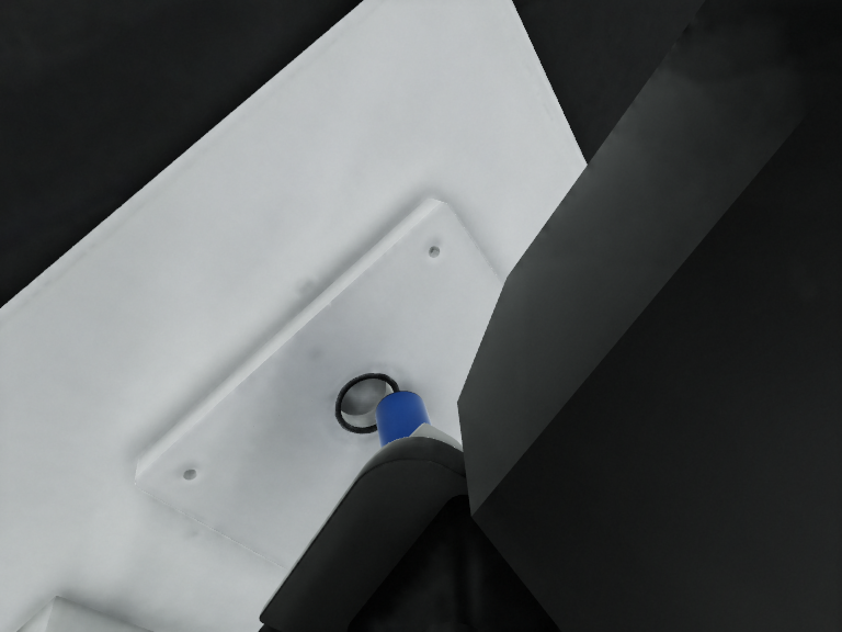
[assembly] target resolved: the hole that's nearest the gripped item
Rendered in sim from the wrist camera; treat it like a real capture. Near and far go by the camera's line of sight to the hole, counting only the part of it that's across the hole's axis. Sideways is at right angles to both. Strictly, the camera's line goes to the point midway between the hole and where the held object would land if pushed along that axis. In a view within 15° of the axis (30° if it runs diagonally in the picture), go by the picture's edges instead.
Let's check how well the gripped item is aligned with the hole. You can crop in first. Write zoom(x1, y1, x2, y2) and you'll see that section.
zoom(320, 340, 480, 500)
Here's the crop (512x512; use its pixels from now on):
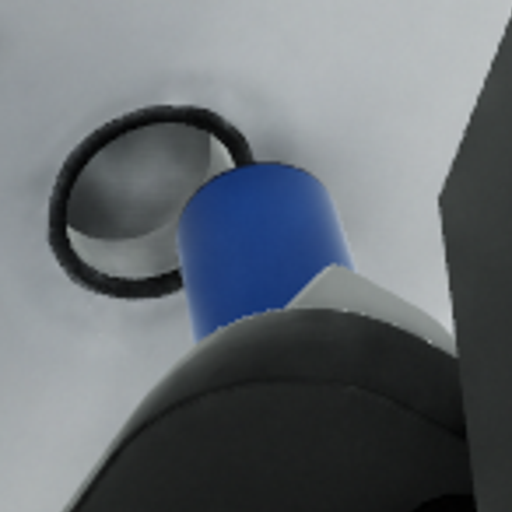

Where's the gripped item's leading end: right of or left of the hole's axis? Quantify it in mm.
right, 6.8 mm

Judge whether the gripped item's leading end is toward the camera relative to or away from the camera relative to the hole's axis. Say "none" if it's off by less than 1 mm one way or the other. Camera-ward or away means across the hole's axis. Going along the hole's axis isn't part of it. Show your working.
Leading end at (256, 226), hole at (154, 204)
Gap along the axis ≈ 2.4 mm
Pushed straight in, it lands at (247, 214)
Its miss has a component of 61.0 px away from the camera
Scale that way ≈ 8.49 px/mm
Offset = 61.0 / 8.49 = 7.2 mm
Final answer: away

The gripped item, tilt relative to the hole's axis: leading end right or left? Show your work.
Leading end at (256, 226)
10 mm back along its center line: (273, 294)
If it were straight, that would be at (296, 282)
The difference has a component of 25.9 px left
At about 11.24 px/mm, that's 25.9 / 11.24 = 2.3 mm
Its back end leans asin(2.3 / 10) = 13° that way, so its leading end points right
Final answer: right
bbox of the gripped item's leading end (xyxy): [176, 158, 336, 291]
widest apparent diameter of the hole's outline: 183 px
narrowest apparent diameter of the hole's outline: 147 px
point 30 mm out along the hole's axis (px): (272, 396)
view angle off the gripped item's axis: 38°
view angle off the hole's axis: 35°
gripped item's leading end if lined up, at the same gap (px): (162, 217)
